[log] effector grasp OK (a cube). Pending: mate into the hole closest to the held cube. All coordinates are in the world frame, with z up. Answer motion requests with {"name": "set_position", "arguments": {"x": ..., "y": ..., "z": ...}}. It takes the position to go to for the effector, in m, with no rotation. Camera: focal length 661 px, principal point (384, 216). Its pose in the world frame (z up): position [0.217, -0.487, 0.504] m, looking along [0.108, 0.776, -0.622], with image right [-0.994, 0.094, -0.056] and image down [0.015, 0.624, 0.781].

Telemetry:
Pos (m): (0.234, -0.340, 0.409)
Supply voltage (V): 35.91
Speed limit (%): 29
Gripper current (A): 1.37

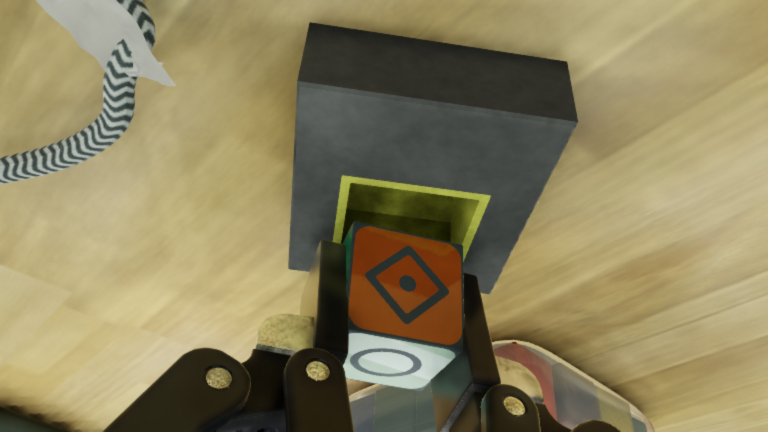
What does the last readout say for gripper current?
1.37 A
